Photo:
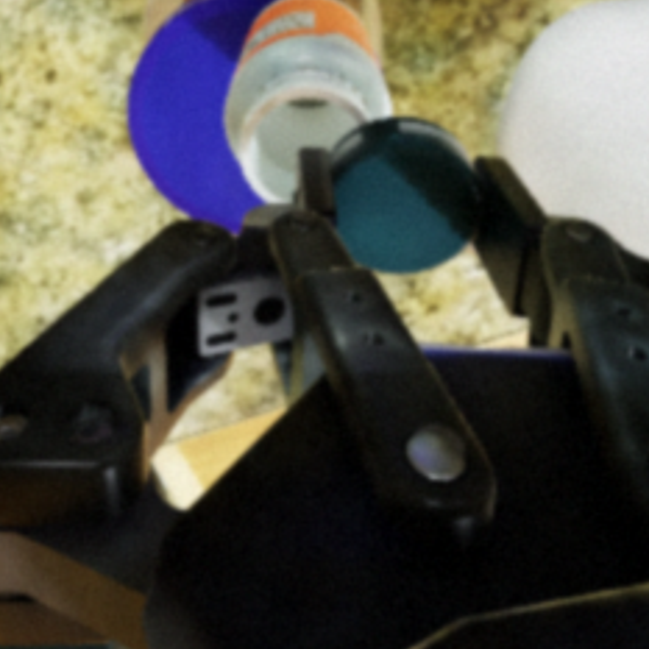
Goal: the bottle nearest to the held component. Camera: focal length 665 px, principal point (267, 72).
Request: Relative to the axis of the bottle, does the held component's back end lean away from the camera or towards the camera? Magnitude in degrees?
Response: 8° away

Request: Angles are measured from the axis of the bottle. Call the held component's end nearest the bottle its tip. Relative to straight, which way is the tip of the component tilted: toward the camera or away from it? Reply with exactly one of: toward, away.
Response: toward

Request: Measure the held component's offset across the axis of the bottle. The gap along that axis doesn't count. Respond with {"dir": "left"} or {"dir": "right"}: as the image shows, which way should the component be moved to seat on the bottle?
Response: {"dir": "left"}

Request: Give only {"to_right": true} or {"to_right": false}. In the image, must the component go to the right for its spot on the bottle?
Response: {"to_right": false}

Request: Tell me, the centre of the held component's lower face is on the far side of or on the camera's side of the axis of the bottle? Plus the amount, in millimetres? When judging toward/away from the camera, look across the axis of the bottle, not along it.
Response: 9 mm to the far side

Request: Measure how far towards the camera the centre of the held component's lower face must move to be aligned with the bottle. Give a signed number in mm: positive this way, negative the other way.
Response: 9
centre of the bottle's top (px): (308, 153)
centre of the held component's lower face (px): (395, 181)
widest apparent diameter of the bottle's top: 139 px
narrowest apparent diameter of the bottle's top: 126 px
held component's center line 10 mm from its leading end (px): (401, 205)
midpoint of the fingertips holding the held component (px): (396, 184)
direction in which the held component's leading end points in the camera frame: [0.04, -0.42, 0.91]
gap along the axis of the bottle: 5 mm
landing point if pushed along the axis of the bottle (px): (393, 173)
